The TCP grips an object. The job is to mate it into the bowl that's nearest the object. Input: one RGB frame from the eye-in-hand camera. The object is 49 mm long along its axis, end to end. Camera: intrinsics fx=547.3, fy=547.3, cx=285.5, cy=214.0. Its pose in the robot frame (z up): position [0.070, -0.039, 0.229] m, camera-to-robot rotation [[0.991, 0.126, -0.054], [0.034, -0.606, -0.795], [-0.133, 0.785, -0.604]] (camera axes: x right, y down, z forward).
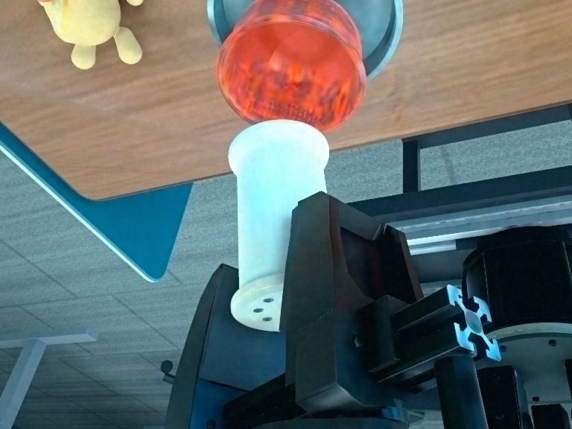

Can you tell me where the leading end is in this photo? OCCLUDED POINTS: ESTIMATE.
(278, 154)

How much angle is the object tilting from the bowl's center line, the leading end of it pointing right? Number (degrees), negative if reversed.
-12.1

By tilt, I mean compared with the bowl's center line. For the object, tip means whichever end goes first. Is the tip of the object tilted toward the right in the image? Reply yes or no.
no

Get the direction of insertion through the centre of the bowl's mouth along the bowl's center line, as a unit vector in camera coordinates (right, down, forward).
[0.13, -0.79, 0.60]

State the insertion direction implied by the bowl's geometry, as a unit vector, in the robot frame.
[0.00, 0.00, -1.00]

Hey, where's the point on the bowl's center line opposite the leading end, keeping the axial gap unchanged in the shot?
(278, 140)

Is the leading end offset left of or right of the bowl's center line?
right

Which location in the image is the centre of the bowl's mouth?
(289, 84)

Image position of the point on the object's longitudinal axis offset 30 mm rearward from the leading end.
(285, 242)

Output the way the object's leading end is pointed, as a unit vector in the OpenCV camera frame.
[-0.07, -0.83, 0.55]

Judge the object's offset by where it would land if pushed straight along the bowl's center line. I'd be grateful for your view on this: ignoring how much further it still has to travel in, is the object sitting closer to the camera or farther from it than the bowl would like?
farther

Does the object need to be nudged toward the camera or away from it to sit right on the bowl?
Toward it

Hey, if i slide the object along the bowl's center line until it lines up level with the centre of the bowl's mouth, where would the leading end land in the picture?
(289, 97)

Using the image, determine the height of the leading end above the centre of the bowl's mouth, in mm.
25 mm

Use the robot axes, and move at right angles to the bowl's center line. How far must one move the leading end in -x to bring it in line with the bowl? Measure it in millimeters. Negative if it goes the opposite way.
0

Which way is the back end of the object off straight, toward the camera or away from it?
Away from the camera, by 2.3°.

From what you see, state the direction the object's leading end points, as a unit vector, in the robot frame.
[-0.20, 0.06, -0.98]

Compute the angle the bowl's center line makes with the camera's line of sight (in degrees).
39.6°

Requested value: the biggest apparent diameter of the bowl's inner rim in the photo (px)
137 px

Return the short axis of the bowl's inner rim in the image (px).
108 px

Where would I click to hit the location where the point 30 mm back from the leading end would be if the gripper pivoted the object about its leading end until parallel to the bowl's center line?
(262, 237)

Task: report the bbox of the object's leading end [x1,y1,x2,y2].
[228, 118, 328, 184]
